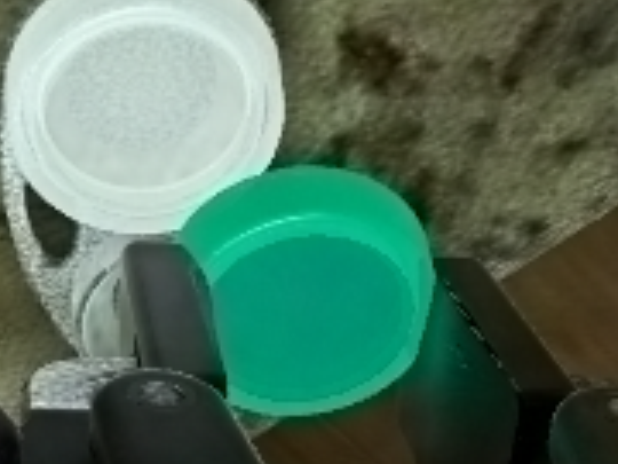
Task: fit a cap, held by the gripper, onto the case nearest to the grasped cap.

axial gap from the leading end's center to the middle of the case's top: 4.6 mm
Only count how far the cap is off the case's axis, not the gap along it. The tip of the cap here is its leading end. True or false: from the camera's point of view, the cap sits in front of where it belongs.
True
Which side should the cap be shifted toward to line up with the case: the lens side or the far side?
the far side
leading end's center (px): (294,275)
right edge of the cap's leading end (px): (428,253)
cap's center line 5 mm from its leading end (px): (300,302)
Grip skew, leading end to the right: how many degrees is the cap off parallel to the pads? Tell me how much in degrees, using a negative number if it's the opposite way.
0
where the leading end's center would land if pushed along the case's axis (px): (289,252)
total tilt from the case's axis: 0 degrees
